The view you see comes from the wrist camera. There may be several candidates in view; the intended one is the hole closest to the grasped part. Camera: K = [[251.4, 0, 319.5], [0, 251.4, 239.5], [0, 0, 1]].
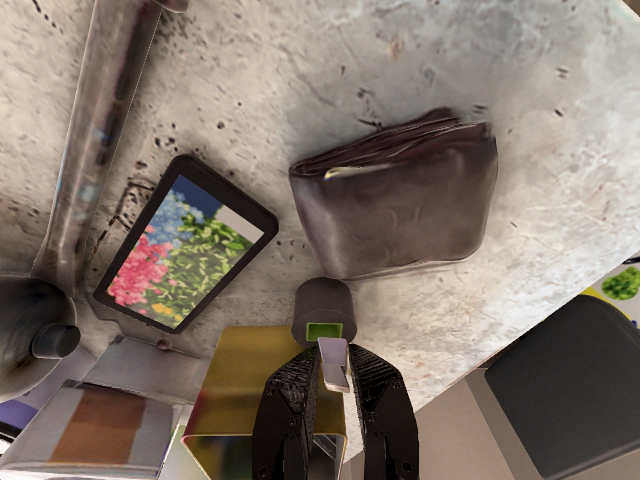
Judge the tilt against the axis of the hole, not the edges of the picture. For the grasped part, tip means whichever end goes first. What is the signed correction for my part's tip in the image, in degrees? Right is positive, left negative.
-8°

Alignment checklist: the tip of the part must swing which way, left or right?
left

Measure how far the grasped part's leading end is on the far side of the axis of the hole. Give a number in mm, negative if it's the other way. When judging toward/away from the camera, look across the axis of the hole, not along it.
1.9

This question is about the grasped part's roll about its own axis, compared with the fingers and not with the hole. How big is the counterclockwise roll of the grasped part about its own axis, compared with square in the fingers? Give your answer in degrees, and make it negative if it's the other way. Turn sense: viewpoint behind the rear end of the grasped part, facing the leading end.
0

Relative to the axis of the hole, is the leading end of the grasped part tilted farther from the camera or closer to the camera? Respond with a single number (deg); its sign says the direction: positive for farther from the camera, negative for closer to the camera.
-9

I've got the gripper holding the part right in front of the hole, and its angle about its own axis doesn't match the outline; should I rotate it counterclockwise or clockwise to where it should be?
Rotate it 8° clockwise.

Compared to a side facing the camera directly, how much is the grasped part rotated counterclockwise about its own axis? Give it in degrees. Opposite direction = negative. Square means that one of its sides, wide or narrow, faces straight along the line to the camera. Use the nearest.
7

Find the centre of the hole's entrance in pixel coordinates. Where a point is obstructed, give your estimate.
x=324, y=332

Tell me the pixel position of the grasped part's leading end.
x=333, y=342

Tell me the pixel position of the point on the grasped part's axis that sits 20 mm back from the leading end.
x=330, y=369

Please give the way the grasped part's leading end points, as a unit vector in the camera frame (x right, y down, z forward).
[0.13, -0.67, 0.73]

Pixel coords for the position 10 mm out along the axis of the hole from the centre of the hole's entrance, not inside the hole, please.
x=324, y=343

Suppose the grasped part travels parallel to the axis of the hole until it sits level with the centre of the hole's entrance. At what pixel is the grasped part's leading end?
x=332, y=333

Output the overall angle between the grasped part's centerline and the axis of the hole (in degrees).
12
